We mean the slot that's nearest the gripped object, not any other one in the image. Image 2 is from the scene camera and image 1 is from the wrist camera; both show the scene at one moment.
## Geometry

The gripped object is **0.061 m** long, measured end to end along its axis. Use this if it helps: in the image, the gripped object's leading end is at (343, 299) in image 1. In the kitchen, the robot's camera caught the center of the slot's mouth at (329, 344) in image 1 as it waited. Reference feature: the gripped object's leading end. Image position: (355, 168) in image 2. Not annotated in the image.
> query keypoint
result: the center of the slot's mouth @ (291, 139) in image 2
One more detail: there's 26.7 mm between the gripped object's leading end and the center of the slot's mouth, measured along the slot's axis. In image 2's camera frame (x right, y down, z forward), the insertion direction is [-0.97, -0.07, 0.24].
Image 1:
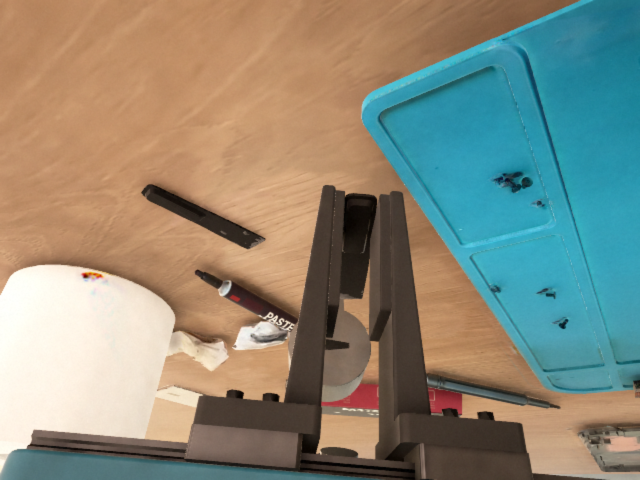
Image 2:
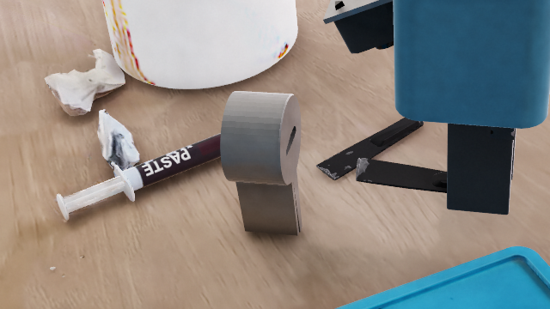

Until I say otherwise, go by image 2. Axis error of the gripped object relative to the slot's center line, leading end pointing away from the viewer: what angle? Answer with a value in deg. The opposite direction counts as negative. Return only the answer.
-3
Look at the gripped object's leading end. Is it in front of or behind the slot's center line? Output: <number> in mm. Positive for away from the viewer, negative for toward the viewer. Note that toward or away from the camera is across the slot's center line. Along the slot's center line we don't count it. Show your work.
Image 2: leading end at (355, 168), slot at (291, 139)
Image 1: leading end at (343, 299), slot at (329, 344)
Let g be the gap along the axis, d the offset away from image 2's camera, and s the offset downward in image 2
s ≈ 9.8 mm
In image 2 it looks 26.8 mm out along the axis: 0.97 g + 0.22 d = 26.8
In image 1 it looks 2.3 mm across the axis (right is positive): -0.85 d + 0.53 s = 2.3
Solving: g = 26.9 mm, d = 3.4 mm
So: 3.4
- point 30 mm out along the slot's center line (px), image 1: (334, 316)
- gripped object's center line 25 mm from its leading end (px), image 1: (350, 263)
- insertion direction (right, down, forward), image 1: [-0.05, 0.56, 0.83]
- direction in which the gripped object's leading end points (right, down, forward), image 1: [-0.06, 0.63, 0.78]
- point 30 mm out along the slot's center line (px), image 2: (363, 144)
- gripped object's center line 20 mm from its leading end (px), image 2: (404, 175)
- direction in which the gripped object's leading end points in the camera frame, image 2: [-0.97, -0.14, 0.19]
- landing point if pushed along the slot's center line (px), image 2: (291, 163)
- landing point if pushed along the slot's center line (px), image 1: (338, 325)
